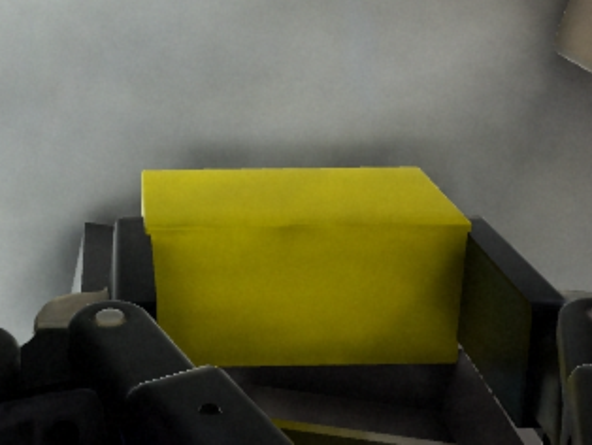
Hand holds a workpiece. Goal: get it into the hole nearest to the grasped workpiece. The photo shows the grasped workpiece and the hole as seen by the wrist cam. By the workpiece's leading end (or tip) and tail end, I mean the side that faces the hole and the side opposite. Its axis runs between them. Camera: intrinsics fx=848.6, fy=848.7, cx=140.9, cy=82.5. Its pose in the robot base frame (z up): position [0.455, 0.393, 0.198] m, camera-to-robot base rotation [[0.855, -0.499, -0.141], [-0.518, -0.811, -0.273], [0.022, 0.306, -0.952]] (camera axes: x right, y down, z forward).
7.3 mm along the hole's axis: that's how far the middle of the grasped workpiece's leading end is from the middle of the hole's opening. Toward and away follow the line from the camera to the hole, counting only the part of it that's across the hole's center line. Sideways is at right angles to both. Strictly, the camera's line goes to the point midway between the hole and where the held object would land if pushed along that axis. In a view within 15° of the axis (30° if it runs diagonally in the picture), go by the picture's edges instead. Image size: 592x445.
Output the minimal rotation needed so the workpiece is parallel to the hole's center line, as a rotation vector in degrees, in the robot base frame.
[2, -2, -11]
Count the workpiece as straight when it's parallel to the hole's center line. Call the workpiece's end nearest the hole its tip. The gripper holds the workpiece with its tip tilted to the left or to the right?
The tip is tilted to the right.
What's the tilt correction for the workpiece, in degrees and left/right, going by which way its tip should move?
11° left
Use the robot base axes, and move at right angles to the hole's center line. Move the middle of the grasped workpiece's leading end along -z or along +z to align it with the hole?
+z
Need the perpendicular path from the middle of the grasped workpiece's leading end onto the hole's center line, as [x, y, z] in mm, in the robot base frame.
[10.3, -9.4, 3.3]
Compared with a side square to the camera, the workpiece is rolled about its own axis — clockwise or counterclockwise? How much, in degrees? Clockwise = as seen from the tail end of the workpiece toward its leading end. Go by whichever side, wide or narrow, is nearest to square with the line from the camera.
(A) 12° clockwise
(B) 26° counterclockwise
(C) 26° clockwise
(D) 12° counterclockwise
D
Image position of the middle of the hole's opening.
[347, 375]
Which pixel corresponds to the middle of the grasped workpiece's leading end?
[287, 325]
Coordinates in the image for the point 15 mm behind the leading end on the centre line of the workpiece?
[290, 259]
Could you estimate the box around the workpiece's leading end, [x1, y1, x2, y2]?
[141, 288, 458, 369]
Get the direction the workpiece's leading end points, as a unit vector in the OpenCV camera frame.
[0.00, 0.97, 0.26]
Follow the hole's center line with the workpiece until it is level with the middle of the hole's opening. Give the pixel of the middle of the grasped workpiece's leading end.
[279, 355]
